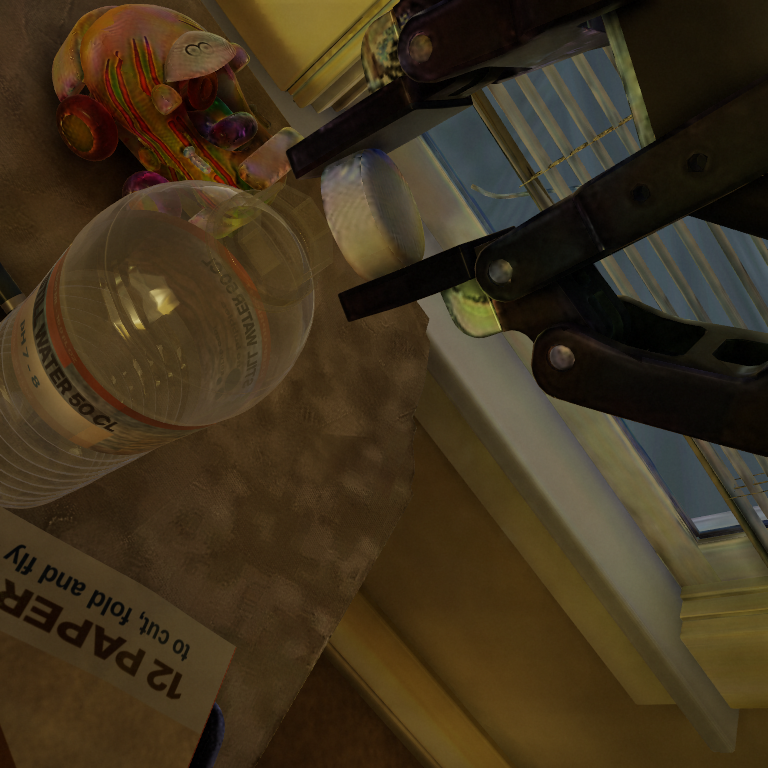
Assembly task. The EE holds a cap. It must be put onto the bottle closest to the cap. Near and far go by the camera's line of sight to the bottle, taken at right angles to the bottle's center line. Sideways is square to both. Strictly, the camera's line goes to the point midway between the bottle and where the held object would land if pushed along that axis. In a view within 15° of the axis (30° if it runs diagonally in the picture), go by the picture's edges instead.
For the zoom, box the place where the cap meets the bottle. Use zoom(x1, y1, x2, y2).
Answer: zoom(200, 40, 470, 310)
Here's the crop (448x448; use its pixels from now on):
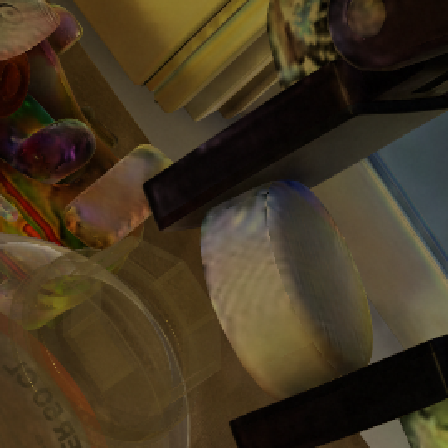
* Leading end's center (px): (259, 305)
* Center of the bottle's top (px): (159, 313)
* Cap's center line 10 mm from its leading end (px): (322, 277)
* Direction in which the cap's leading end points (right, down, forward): [-0.86, 0.27, 0.42]
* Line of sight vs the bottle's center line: 49.3 degrees
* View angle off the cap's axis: 67.4 degrees
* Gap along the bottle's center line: 12.0 mm
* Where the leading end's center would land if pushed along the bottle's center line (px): (203, 342)

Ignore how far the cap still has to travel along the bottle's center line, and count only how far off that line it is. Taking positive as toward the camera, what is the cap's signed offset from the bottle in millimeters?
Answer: -4.2 mm

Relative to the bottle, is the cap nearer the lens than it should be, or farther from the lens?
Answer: Farther

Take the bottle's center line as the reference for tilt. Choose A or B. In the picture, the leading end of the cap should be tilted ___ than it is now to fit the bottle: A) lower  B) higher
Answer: A

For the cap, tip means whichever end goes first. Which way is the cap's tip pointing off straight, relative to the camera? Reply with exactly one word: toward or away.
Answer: toward

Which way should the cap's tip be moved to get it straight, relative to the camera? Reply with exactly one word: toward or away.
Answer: away
